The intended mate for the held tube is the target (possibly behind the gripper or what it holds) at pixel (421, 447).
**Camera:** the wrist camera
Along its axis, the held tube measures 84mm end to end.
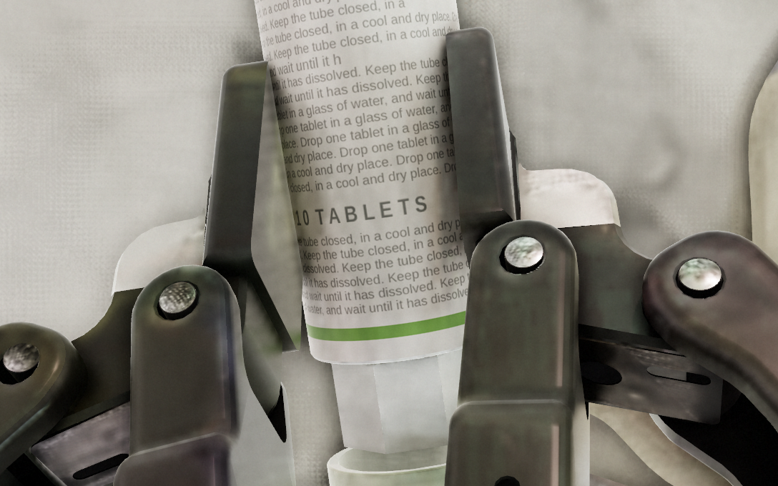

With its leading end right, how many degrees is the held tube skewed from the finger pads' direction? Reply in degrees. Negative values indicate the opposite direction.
0
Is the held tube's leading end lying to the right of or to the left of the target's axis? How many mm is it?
0 mm
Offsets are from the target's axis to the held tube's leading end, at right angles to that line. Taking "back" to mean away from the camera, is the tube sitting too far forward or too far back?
too far back
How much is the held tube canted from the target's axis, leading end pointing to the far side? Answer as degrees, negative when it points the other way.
5
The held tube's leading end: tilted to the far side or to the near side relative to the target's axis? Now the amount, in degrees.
5° to the far side
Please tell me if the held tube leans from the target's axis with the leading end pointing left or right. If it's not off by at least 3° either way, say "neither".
neither
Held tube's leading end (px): (418, 428)
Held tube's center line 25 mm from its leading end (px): (394, 266)
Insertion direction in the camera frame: [0.14, 0.99, 0.05]
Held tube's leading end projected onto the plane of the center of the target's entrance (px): (420, 443)
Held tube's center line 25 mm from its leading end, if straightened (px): (394, 265)
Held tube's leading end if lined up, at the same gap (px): (419, 431)
